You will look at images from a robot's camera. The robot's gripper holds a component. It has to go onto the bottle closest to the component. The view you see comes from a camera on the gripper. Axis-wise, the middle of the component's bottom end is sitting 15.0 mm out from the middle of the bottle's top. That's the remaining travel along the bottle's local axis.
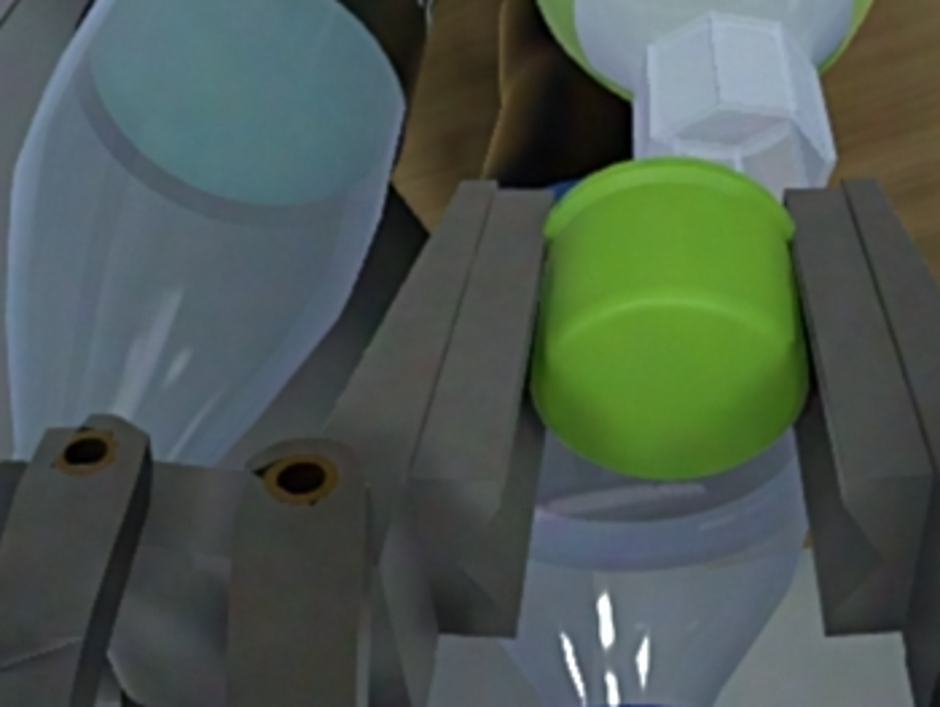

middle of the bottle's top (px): (735, 176)
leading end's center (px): (668, 268)
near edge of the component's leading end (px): (656, 156)
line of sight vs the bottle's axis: 44°
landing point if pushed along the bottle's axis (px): (664, 184)
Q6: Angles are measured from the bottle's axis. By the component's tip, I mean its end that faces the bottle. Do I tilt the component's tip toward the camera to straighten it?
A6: Yes.
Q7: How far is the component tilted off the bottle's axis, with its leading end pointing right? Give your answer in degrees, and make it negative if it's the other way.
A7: 1
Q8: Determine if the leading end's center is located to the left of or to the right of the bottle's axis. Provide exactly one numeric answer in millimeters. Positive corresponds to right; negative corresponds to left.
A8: -9.6
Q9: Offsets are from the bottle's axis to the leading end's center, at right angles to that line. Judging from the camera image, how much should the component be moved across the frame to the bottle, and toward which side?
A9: 9.6 mm toward the right
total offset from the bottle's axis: 9.6 mm
